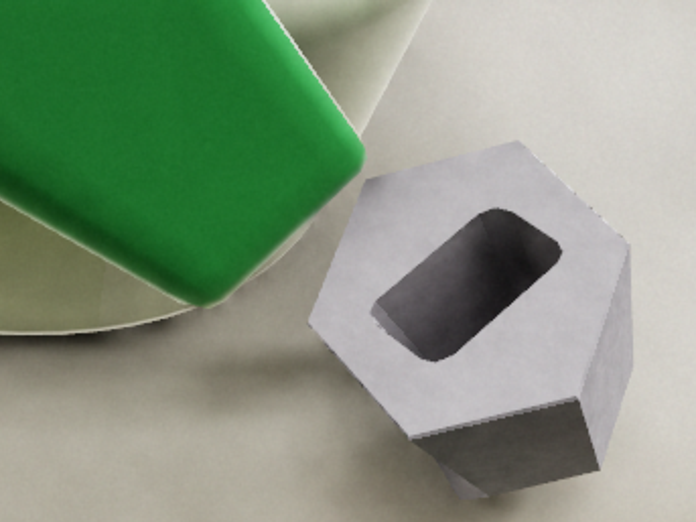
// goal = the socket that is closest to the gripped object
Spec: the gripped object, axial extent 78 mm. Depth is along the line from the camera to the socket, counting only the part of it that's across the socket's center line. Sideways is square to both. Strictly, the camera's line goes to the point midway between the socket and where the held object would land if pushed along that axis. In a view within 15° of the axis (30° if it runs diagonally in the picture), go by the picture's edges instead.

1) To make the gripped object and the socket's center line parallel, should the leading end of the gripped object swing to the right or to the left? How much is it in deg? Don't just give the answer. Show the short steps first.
Leading end at x=260, y=215
10 mm back along its center line: x=172, y=139
If it were straight, that would be at x=181, y=134
The difference has a component of 9.4 px to the left
At about 13.39 px/mm, that's 9.4 / 13.39 = 0.7 mm
Its tail end leans asin(0.7 / 10) = 4° that way, so its leading end points to the right
Answer: Left, 4 degrees
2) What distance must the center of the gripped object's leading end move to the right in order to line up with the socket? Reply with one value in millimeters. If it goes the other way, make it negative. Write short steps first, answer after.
Leading end at x=260, y=215, socket at x=465, y=282
Gap along the axis ≈ 28.0 mm
Pushed straight in, it lands at x=384, y=341
Its miss has a component of 100.6 px to the left
Scale that way ≈ 7.4 px/mm
Offset = 100.6 / 7.4 = 13.6 mm
Answer: +13.6
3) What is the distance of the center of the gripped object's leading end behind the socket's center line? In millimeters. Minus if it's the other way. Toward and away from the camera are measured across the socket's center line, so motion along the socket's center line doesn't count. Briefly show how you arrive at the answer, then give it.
Leading end at x=260, y=215, socket at x=465, y=282
Gap along the axis ≈ 28.0 mm
Pushed straight in, it lands at x=384, y=341
Its miss has a component of 0.5 px toward the viewer
Scale that way ≈ 6.71 px/mm
Offset = 0.5 / 6.71 = 0.1 mm
Answer: -0.1
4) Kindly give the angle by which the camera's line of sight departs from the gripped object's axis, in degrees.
46 degrees
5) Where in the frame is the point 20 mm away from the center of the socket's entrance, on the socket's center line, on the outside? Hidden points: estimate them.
x=412, y=186
